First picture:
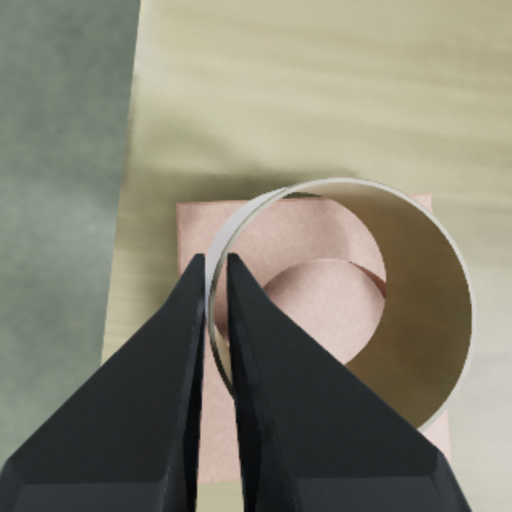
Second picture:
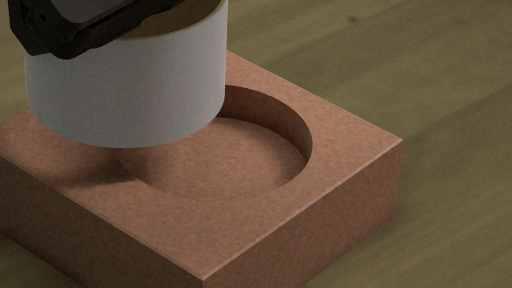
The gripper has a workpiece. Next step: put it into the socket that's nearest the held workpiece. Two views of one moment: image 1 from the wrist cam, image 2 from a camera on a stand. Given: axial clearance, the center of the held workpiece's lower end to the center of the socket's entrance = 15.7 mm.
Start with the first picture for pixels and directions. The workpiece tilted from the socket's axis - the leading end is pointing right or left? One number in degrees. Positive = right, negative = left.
0
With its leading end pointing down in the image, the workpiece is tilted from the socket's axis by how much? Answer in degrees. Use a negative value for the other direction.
1
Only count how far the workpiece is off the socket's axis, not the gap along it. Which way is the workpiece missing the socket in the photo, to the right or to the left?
It's missing it to the left.
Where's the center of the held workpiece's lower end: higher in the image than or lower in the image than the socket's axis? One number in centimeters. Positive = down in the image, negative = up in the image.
-3.2
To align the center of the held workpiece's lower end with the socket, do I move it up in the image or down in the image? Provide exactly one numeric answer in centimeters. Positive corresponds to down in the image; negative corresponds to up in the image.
3.2
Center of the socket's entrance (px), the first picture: (327, 347)
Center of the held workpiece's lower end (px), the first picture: (297, 283)
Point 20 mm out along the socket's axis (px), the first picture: (345, 365)
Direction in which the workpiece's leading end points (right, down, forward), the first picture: [-0.06, 0.08, 1.00]
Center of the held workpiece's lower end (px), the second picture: (125, 91)
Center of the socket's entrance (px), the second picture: (212, 138)
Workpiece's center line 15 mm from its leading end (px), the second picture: (125, 59)
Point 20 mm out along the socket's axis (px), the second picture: (214, 98)
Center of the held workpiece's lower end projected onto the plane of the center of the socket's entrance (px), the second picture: (125, 123)
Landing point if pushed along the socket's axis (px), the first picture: (287, 276)
